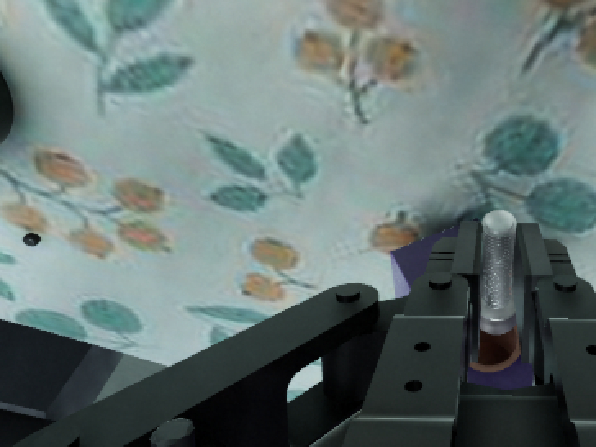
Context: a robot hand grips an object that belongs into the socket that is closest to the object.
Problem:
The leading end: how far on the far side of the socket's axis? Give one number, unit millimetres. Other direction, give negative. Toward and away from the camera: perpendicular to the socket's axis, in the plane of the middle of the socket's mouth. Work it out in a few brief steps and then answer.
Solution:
Leading end at [496, 312], socket at [488, 338]
Gap along the axis ≈ 14.4 mm
Pushed straight in, it lands at [494, 337]
Its miss has a component of 1.2 px to the far side
Scale that way ≈ 2.49 px/mm
Offset = 1.2 / 2.49 = 0.5 mm
=> +0.5
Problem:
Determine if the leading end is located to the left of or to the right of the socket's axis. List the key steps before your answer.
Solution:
Leading end at [496, 312], socket at [488, 338]
Gap along the axis ≈ 14.4 mm
Pushed straight in, it lands at [494, 337]
Its miss has a component of 6.2 px right
Scale that way ≈ 2.76 px/mm
Offset = 6.2 / 2.76 = 2.2 mm
=> right
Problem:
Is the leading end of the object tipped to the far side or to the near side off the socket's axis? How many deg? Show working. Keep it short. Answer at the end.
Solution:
If it were straight, the object would be seen about 36° from end-on
It's seen about 29° from end-on
Its back end leans 36 - 29 = 7° to the near side, so its leading end points to the far side
=> 7 degrees to the far side
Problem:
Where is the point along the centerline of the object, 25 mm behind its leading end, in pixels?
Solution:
[497, 271]
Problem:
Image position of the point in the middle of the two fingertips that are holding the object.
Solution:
[498, 263]
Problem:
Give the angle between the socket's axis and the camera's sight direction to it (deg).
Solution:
33
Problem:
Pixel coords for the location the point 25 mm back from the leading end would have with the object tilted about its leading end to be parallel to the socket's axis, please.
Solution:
[499, 264]
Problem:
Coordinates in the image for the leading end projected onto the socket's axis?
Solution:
[489, 313]
